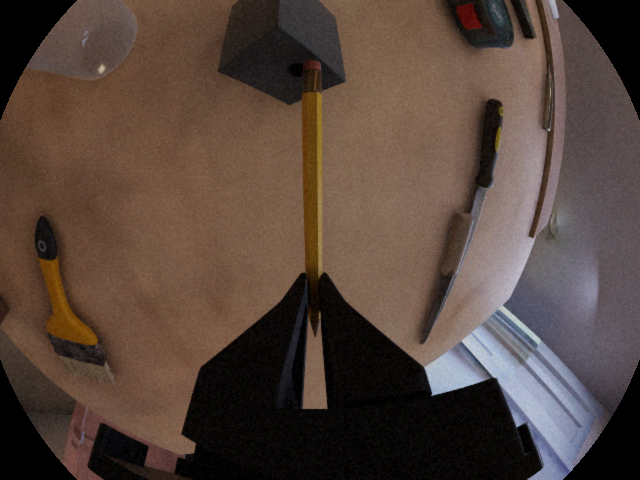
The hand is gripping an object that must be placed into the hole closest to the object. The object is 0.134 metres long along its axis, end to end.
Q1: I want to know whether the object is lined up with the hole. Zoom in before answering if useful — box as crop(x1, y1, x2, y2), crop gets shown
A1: crop(240, 0, 390, 150)
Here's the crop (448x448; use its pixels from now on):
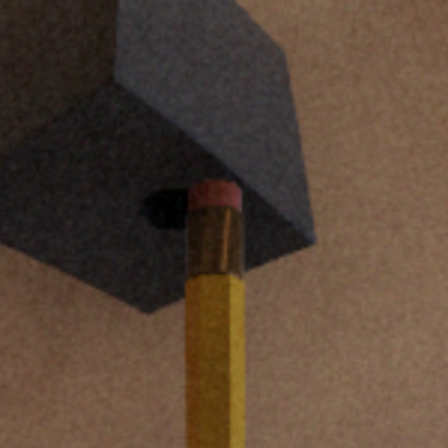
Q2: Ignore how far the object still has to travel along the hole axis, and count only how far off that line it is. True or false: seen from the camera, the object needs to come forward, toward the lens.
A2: False
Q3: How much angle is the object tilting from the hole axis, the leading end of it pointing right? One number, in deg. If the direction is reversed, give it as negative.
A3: 3
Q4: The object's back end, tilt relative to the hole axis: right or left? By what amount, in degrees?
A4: left, 3°
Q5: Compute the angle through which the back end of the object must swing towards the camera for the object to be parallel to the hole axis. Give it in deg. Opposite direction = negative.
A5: 20
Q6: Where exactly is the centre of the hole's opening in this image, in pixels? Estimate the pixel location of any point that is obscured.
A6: [175, 209]
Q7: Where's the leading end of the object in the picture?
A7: [214, 188]
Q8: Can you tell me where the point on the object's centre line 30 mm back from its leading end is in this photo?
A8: [215, 394]
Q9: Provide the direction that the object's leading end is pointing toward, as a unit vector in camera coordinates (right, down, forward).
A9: [-0.01, -0.93, -0.37]
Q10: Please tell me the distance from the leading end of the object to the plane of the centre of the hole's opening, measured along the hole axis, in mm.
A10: 4.2 mm
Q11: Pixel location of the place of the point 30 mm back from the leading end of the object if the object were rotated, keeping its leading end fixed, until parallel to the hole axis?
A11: [227, 372]
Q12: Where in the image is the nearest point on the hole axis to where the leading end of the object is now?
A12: [176, 230]
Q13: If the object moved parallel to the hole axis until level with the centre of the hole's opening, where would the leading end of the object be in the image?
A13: [212, 167]
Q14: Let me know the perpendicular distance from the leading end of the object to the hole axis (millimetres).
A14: 10.8 mm
